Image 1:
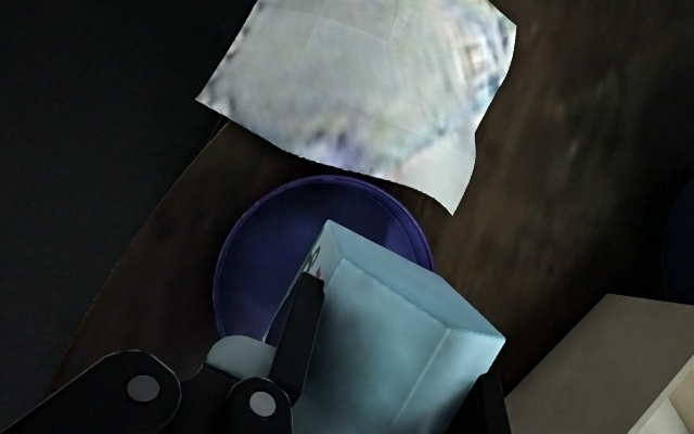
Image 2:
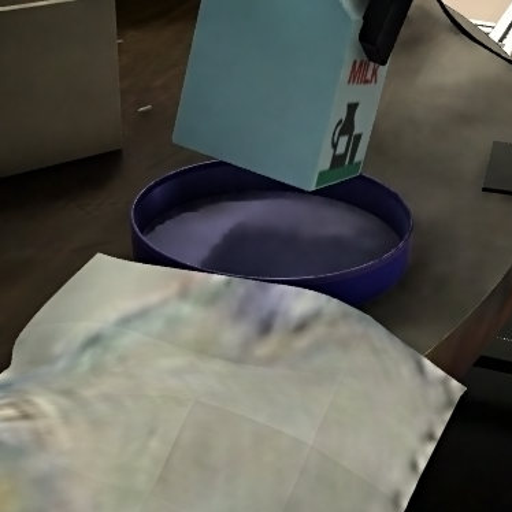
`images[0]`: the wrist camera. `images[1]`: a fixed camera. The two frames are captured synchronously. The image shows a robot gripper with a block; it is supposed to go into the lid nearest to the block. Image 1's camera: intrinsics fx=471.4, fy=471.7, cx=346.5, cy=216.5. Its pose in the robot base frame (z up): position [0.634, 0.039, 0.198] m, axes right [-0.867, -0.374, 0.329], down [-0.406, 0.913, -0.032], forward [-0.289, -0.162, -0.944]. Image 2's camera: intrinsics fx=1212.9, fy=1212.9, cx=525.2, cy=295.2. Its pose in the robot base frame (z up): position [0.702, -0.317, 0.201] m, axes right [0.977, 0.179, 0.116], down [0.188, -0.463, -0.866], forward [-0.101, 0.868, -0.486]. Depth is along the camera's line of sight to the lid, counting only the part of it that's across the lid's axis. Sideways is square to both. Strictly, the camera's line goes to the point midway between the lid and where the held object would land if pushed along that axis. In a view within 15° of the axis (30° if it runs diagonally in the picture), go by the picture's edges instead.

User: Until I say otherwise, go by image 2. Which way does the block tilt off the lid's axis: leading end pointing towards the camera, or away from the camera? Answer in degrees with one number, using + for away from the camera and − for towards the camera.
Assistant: -12
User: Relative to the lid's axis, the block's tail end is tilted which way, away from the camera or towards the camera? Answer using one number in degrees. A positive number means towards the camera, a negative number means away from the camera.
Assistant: -12
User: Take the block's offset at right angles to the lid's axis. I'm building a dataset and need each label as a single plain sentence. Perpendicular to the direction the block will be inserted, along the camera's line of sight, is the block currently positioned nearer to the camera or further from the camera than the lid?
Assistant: It is positioned further from the camera.
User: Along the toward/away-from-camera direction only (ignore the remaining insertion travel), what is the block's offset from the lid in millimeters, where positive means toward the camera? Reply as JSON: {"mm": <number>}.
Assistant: {"mm": -4.1}
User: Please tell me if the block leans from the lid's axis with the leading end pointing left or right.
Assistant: Left
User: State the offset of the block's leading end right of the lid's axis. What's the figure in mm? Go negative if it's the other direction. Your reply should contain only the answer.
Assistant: -1.8
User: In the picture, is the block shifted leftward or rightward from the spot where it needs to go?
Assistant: It's shifted leftward.
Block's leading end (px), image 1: (352, 307)
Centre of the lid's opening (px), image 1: (334, 290)
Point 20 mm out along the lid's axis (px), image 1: (351, 297)
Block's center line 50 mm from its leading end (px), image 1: (370, 371)
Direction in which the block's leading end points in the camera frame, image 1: [-0.08, -0.15, 0.99]
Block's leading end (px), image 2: (270, 160)
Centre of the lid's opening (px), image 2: (274, 212)
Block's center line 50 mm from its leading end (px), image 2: (309, 14)
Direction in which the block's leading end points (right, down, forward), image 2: [-0.31, 0.92, 0.25]
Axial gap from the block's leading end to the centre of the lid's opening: 17.3 mm
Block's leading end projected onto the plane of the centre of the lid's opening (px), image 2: (269, 206)
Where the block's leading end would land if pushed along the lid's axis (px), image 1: (338, 301)
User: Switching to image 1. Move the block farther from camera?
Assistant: No
